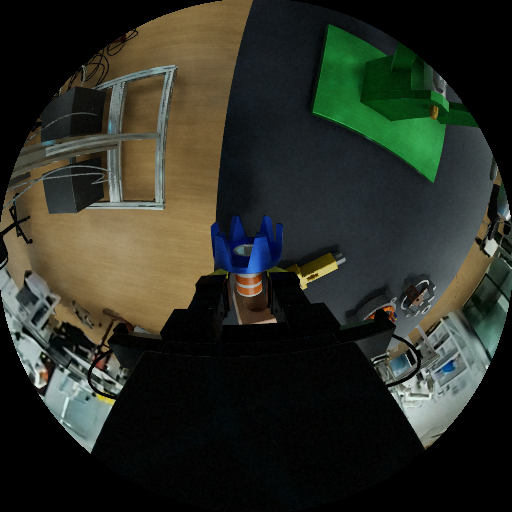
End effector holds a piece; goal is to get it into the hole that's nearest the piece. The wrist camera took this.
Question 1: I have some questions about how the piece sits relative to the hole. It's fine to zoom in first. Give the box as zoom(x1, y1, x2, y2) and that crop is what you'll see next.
zoom(190, 210, 340, 360)
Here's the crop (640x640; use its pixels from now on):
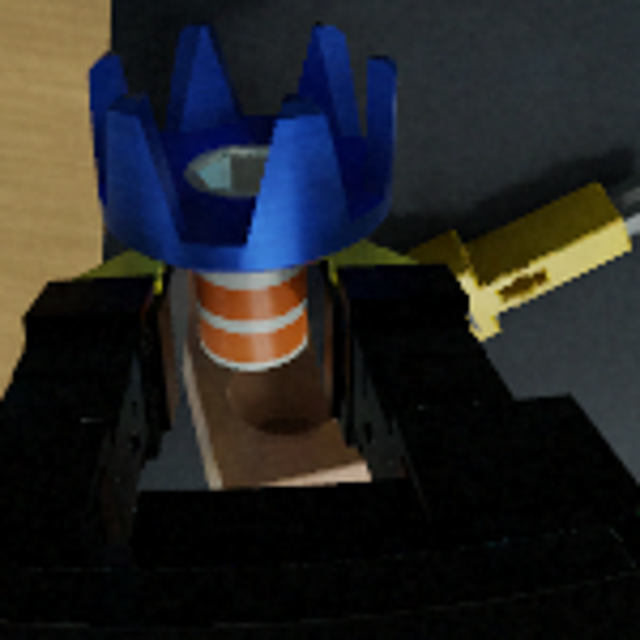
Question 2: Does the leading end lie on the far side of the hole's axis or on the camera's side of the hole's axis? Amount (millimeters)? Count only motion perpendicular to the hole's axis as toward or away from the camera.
camera's side, 1.9 mm
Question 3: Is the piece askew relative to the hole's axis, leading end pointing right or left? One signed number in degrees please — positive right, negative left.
0
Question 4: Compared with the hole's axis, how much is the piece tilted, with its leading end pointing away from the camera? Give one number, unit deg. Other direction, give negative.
-6
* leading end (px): (253, 335)
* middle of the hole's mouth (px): (285, 390)
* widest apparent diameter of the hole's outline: 115 px
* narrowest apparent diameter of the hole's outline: 85 px
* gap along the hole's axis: 21.0 mm
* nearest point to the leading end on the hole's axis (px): (284, 328)
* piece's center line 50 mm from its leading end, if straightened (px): (244, 139)
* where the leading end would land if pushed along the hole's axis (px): (257, 397)
